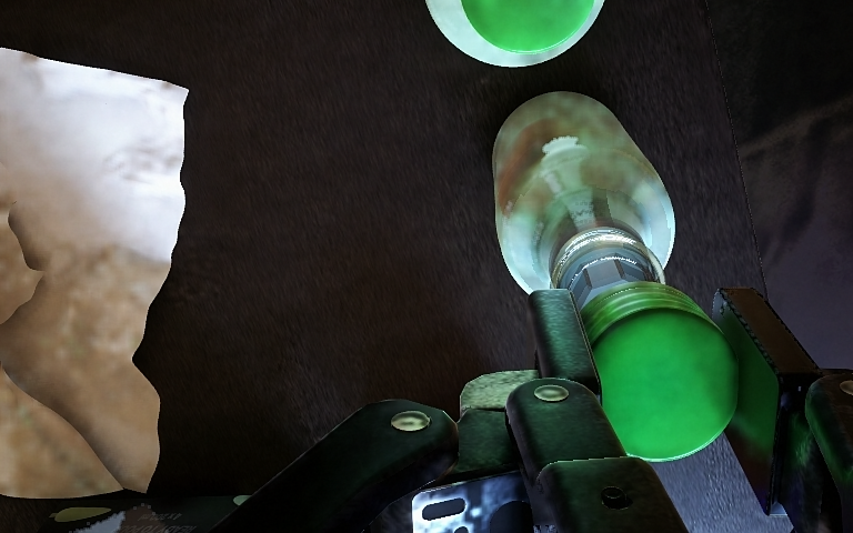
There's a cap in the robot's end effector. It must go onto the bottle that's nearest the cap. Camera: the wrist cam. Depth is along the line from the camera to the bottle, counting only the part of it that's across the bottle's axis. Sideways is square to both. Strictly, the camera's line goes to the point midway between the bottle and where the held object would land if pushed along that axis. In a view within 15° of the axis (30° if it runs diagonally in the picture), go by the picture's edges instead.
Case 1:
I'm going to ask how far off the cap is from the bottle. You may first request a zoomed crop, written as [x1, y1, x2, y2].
[430, 190, 730, 490]
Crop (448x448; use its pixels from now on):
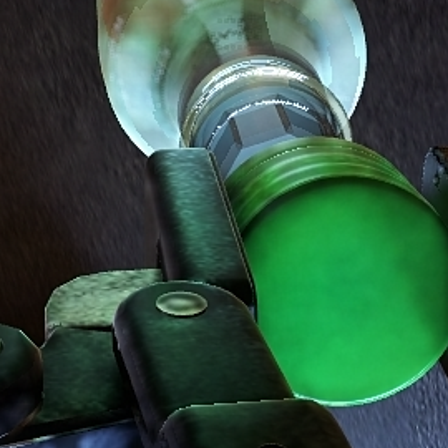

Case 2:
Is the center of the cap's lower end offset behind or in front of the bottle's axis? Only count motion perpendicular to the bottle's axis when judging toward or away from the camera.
in front

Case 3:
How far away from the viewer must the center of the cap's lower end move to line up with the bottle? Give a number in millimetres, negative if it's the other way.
7

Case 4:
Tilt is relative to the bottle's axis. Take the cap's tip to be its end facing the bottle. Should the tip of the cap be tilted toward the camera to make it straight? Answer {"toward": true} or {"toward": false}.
{"toward": true}

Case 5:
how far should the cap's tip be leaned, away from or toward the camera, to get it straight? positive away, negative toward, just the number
-5°

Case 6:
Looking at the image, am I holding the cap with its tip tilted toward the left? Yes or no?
Yes

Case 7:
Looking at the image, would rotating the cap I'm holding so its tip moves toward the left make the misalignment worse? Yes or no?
Yes
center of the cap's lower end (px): (312,244)
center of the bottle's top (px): (282,194)
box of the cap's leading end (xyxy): [200, 135, 424, 348]
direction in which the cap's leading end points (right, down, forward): [0.03, -0.21, 0.98]
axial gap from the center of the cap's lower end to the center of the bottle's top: 33 mm
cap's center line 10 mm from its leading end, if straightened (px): (326,280)
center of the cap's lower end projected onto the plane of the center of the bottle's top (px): (275,147)
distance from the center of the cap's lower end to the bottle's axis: 7 mm
